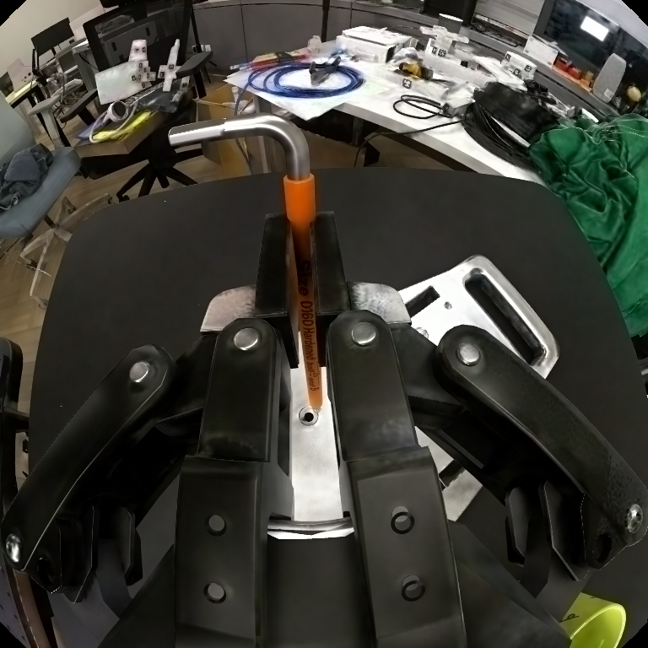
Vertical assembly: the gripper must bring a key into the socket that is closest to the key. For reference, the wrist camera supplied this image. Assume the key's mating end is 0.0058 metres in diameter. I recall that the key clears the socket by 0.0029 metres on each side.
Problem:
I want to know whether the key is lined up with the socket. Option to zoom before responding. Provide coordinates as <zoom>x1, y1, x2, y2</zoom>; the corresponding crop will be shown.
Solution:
<zoom>250, 350, 350, 450</zoom>
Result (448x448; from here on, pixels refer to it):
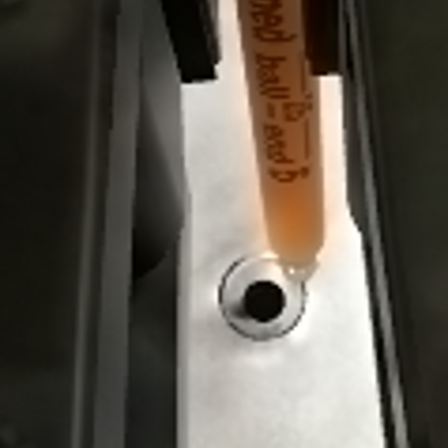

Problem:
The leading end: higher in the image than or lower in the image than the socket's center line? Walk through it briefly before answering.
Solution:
Leading end at (299,269), socket at (262,296)
Gap along the axis ≈ 15.7 mm
Pushed straight in, it lands at (299,282)
Its miss has a component of 14.0 px toward the top of the picture
Scale that way ≈ 6.73 px/mm
Offset = 14.0 / 6.73 = 2.1 mm
=> higher

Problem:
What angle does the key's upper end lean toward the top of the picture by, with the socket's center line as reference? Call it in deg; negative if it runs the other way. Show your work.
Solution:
Leading end at (299,269)
50 mm back along its center line: (281,81)
If it were straight, that would be at (299,205)
The difference has a component of 127.7 px toward the top of the picture
At about 9.59 px/mm, that's 127.7 / 9.59 = 13.3 mm
Its upper end leans asin(13.3 / 50) = 15° that way, so its leading end points toward the bottom of the picture
=> +15

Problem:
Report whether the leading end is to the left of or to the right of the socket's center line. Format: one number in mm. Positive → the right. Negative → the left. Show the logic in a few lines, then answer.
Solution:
Leading end at (299,269), socket at (262,296)
Gap along the axis ≈ 15.7 mm
Pushed straight in, it lands at (299,282)
Its miss has a component of 36.4 px to the right
Scale that way ≈ 6.81 px/mm
Offset = 36.4 / 6.81 = 5.3 mm
=> +5.3

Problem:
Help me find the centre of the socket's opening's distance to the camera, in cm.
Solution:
20.2 cm

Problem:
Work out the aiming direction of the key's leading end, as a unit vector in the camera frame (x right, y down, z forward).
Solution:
[0.02, 0.63, 0.78]
